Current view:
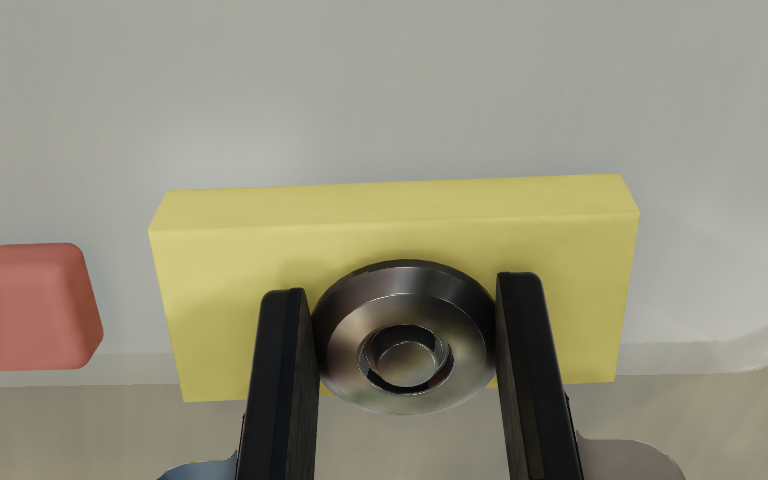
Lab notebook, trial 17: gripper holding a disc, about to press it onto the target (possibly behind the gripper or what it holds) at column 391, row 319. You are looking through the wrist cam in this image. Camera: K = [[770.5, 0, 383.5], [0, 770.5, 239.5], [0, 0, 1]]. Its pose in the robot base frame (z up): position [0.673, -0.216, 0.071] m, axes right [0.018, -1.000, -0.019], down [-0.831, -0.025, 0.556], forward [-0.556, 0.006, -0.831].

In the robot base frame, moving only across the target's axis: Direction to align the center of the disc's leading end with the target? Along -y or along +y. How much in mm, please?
2.5 mm +y
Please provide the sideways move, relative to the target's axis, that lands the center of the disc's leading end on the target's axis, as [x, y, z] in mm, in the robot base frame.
[2.3, 2.5, 0.0]
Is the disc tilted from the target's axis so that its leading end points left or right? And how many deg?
1° left
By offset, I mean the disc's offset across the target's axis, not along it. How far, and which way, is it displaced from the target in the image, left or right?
2.4 mm right
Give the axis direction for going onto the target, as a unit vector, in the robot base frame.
[0.00, 0.00, -1.00]
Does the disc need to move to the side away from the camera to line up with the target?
No
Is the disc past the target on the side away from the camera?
Yes
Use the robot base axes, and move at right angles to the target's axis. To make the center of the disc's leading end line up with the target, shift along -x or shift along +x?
+x
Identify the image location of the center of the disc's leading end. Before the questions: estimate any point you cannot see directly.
x=405, y=338
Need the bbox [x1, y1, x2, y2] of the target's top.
[136, 216, 643, 403]
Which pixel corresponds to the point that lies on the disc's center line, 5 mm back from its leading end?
x=406, y=358
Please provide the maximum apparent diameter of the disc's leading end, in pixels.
198
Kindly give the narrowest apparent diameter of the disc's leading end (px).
151
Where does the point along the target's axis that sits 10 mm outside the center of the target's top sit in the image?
x=390, y=359
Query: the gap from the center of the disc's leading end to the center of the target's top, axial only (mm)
2.2
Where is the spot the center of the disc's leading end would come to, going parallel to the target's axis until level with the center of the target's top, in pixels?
x=405, y=330
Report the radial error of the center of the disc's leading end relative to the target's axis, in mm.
3.4
